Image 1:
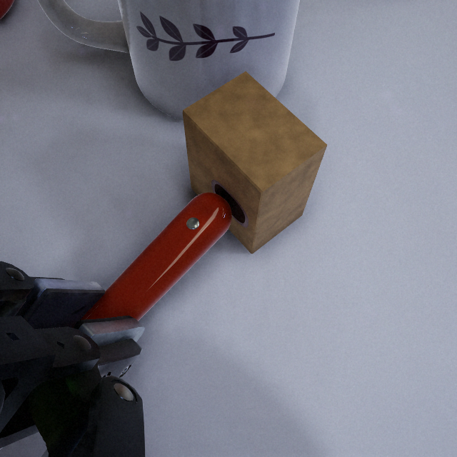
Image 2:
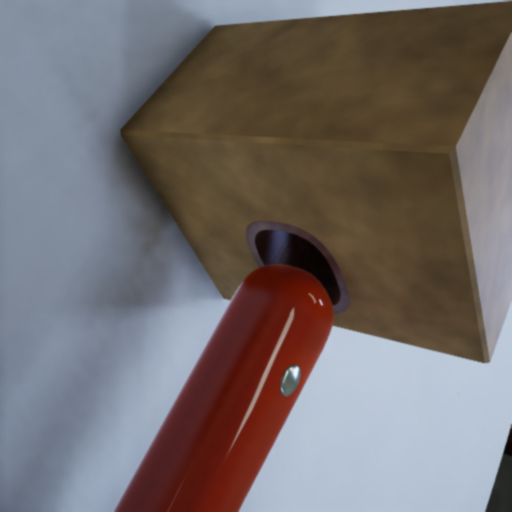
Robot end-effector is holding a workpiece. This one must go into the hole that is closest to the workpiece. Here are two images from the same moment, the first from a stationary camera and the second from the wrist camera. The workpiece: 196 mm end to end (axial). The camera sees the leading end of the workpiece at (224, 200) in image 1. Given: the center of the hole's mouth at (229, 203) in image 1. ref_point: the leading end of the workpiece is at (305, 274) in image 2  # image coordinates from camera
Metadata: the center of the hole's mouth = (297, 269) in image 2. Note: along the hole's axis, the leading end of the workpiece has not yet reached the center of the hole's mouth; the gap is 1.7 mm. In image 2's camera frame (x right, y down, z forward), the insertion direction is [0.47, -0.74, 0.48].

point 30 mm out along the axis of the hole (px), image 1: (168, 247)
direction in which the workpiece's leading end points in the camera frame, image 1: [0.66, -0.71, 0.26]
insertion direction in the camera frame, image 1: [0.77, -0.57, 0.29]
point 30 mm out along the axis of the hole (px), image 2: (204, 427)
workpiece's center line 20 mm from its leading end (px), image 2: (245, 384)
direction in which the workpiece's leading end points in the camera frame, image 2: [0.48, -0.82, 0.32]
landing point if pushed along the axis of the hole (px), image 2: (310, 267)
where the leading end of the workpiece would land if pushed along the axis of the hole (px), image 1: (227, 197)
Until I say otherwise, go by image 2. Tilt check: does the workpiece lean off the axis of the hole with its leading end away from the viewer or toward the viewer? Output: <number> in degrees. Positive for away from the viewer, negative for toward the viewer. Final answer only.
-10.1
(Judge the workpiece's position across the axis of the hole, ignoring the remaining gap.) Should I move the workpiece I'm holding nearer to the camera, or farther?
I should move it farther.
